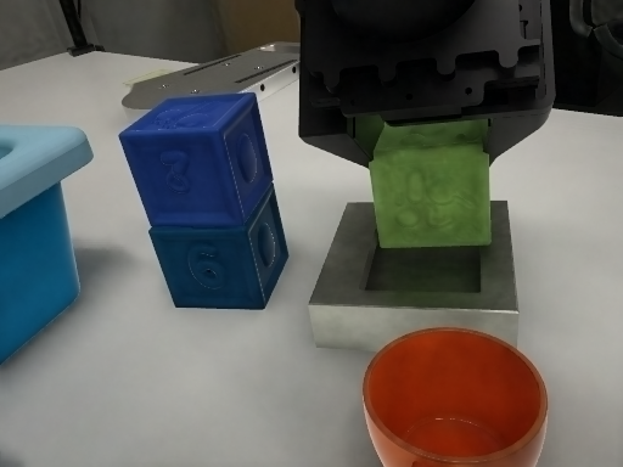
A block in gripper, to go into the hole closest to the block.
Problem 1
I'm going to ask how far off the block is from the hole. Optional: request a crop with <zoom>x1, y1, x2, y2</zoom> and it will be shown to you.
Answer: <zoom>290, 40, 580, 330</zoom>
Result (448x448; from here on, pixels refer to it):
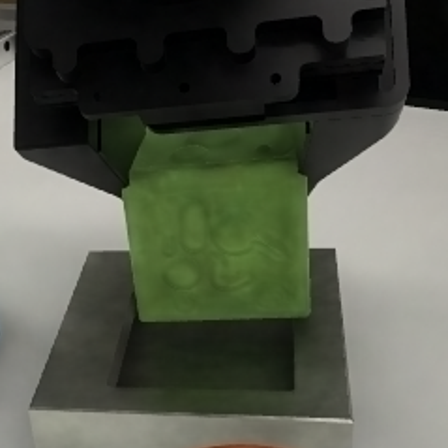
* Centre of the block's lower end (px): (226, 278)
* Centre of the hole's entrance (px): (204, 335)
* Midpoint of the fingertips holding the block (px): (218, 194)
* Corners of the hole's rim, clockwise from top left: (132, 290), (293, 290), (295, 392), (105, 386)
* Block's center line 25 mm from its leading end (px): (221, 213)
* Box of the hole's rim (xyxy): [105, 290, 295, 392]
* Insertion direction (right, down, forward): [0.15, 0.85, 0.51]
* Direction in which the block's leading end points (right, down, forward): [0.18, 0.85, 0.50]
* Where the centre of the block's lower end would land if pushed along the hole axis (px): (226, 288)
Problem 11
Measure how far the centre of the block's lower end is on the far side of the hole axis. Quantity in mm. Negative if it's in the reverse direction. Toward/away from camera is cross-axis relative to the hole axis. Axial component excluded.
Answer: 28.7
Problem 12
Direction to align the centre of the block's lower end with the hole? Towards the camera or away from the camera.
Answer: Towards
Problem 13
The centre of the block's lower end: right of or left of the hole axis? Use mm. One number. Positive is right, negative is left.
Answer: 7.9
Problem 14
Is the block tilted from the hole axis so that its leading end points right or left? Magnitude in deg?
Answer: 2° right
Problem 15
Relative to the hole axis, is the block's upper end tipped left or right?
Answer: Left
